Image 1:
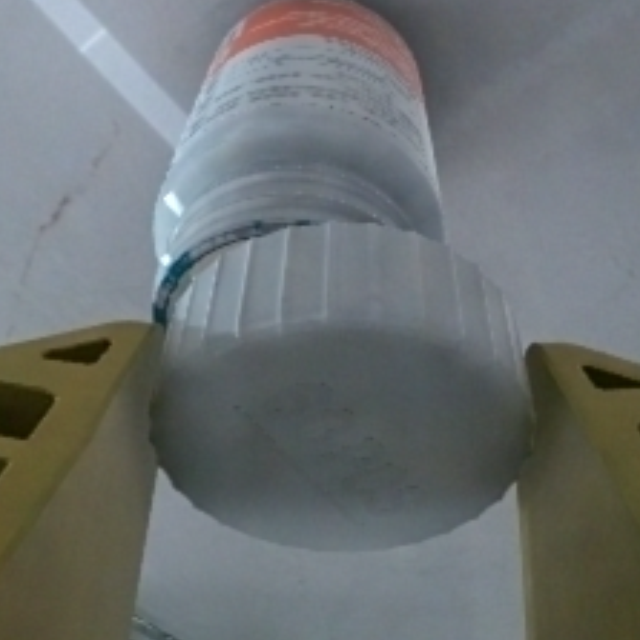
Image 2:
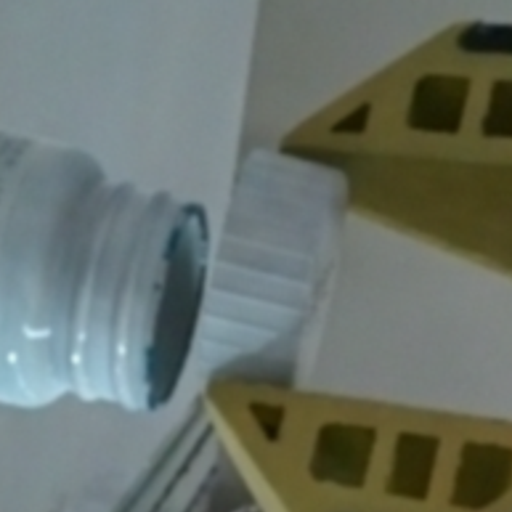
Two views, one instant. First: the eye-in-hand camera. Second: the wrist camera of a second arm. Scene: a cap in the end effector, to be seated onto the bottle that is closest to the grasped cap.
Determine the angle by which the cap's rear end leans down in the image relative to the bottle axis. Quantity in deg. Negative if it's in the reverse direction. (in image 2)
0
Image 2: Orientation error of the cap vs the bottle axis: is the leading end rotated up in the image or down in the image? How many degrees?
0 degrees
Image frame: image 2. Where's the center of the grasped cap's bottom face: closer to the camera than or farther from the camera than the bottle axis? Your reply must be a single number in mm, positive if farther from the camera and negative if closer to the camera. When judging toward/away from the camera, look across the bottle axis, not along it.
0
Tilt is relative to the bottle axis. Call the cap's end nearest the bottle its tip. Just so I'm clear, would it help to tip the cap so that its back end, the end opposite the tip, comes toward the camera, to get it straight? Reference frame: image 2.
Yes
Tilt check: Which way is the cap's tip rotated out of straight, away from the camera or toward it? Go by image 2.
The tip is rotated 2° toward the camera.
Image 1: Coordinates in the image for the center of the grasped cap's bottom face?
(343, 359)
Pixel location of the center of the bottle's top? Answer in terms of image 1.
(288, 337)
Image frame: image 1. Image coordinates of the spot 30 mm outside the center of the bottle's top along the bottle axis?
(268, 524)
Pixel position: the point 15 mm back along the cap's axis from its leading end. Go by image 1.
(341, 456)
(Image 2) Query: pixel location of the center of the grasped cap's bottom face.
(230, 273)
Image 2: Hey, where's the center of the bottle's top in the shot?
(180, 308)
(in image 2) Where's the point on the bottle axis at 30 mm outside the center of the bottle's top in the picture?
(357, 350)
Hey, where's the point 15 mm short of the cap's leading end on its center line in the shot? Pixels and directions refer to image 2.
(319, 295)
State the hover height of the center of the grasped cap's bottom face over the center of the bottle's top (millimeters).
7 mm
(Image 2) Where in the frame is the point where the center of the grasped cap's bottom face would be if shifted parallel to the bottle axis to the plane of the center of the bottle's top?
(189, 263)
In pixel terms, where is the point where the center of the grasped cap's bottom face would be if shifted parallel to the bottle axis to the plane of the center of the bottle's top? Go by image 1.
(344, 323)
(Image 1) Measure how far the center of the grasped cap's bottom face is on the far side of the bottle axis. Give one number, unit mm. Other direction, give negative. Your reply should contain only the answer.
-3
